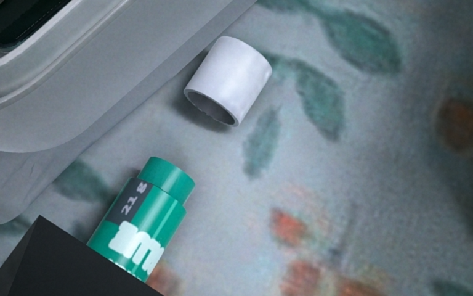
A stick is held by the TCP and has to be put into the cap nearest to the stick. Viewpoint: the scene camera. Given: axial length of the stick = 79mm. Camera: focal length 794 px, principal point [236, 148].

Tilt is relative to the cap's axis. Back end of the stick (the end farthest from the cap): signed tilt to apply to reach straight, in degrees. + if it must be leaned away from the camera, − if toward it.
6°
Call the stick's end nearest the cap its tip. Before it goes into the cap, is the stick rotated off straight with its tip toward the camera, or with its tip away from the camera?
It's rotated with its tip away from the camera.
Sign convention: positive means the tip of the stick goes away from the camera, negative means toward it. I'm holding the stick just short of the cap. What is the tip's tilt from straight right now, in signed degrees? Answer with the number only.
6
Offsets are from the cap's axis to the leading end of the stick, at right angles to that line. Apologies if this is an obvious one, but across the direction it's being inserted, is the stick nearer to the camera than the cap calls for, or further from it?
nearer
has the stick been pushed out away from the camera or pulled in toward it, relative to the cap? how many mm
pulled in toward the camera, 3 mm
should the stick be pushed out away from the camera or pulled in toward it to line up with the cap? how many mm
pushed out away from the camera, 3 mm
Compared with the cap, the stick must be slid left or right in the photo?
Left
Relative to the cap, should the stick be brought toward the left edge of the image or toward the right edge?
It should be brought toward the left edge.
